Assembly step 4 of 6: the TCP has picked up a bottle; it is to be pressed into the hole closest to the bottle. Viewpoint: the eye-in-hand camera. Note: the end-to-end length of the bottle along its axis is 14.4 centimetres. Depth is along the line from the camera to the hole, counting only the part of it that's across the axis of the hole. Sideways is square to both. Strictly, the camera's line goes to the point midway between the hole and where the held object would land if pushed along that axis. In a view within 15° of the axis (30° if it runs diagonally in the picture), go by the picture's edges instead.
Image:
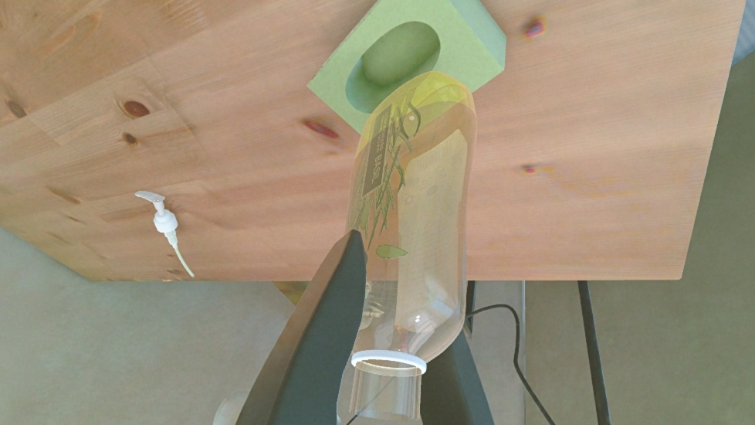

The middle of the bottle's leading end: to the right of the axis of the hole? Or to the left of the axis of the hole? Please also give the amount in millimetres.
23 mm right

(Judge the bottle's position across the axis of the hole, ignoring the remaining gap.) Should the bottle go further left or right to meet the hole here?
left

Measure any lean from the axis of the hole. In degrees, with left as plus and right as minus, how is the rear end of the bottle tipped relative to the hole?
-9.0°

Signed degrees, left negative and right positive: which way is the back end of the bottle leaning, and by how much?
+9.0°

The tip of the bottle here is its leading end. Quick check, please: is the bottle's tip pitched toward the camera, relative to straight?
Yes

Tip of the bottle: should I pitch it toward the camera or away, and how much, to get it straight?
Away, 1.7°
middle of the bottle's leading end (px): x=412, y=115
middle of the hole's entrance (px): x=388, y=72
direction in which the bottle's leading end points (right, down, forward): [0.10, -0.79, 0.60]
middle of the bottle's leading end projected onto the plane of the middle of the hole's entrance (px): x=425, y=79
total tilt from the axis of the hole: 9.2°
